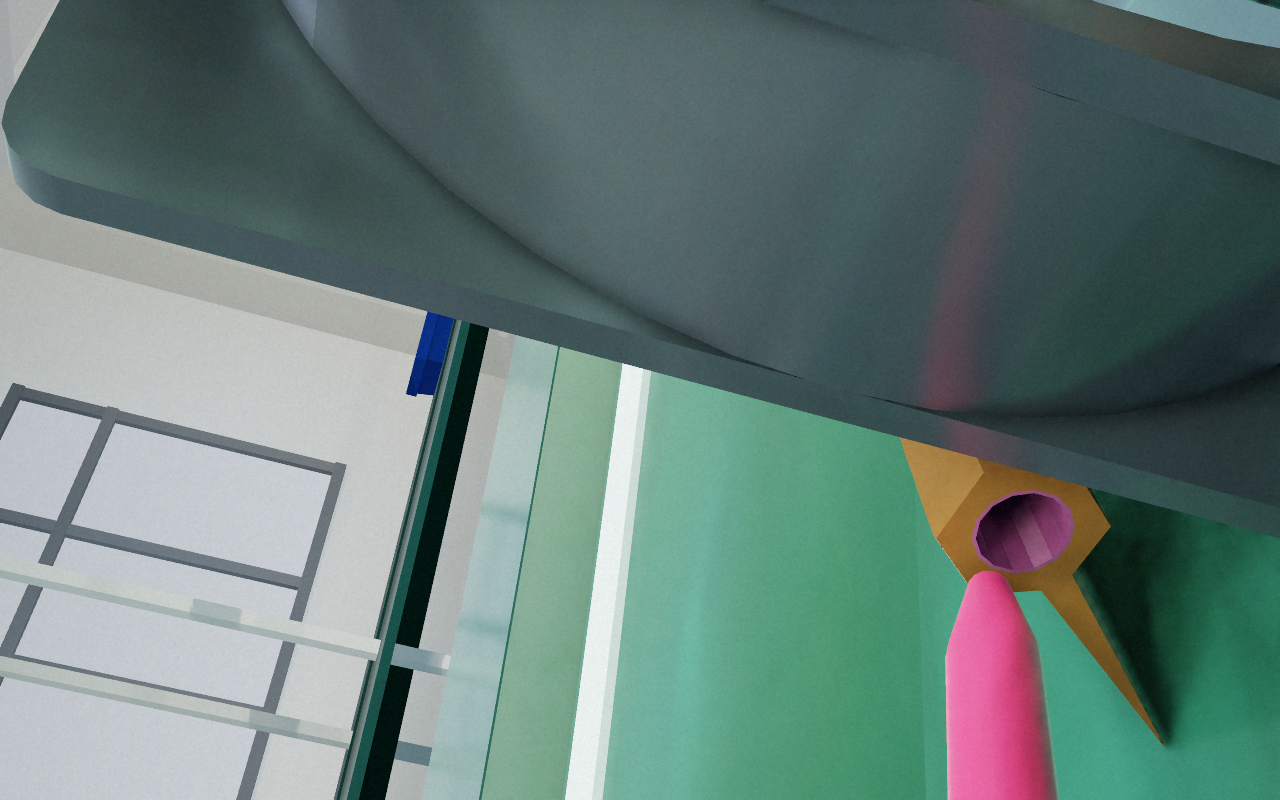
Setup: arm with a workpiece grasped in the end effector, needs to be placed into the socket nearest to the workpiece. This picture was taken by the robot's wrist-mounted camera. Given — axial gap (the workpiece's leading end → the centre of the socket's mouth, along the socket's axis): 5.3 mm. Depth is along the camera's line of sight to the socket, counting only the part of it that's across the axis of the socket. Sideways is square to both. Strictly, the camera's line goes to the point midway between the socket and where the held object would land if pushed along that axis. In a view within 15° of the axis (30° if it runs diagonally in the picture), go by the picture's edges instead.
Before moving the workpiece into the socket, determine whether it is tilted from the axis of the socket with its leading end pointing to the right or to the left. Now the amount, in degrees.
9° right
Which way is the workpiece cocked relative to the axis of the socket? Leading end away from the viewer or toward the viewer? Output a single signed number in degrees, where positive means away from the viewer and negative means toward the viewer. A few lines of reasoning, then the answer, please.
Leading end at (988, 588)
20 mm back along its center line: (997, 717)
If it were straight, that would be at (1044, 735)
The difference has a component of 28.2 px toward the viewer
At about 8.68 px/mm, that's 28.2 / 8.68 = 3.2 mm
Its back end leans asin(3.2 / 20) = 9° that way, so its leading end points away from the viewer
Answer: 9
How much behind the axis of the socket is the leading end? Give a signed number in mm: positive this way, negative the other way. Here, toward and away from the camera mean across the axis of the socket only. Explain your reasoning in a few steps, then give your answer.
Leading end at (988, 588), socket at (1023, 532)
Gap along the axis ≈ 5.3 mm
Pushed straight in, it lands at (975, 555)
Its miss has a component of 5.3 px away from the viewer
Scale that way ≈ 7.91 px/mm
Offset = 5.3 / 7.91 = 0.7 mm
Answer: 0.7
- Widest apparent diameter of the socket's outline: 96 px
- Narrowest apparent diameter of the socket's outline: 74 px
